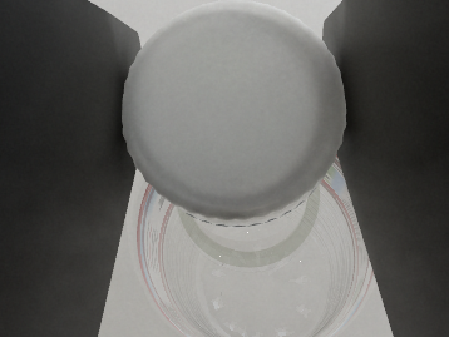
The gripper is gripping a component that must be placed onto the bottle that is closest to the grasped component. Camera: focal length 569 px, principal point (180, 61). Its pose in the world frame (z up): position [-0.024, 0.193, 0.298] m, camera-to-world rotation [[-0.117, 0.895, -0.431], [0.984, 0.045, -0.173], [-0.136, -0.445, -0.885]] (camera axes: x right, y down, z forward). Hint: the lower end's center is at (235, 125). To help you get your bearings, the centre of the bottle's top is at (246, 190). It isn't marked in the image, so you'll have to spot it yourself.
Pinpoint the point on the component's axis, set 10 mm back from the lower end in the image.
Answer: (232, 110)
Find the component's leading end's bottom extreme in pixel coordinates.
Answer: (240, 227)
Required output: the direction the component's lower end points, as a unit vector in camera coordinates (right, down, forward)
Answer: [0.13, 0.31, 0.94]
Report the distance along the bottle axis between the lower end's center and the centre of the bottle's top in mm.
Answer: Unclear from nearly end-on: roughly 35 to 48 mm. A side view would settle it.
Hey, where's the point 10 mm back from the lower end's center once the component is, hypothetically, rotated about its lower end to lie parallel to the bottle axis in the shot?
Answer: (231, 99)
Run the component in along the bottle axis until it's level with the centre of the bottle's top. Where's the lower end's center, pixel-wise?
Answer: (244, 190)
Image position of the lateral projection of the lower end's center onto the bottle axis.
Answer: (237, 126)
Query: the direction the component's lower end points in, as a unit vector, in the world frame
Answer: [-0.14, -0.03, -0.99]
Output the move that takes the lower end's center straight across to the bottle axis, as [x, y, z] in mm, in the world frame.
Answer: [0.0, 0.3, 0.0]
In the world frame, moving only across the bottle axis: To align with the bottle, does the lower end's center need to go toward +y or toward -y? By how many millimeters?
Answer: 0 mm
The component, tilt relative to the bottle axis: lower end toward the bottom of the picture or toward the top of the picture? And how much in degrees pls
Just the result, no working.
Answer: 8.4° up
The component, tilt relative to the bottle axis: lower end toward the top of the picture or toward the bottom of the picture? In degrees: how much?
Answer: 8.4° up
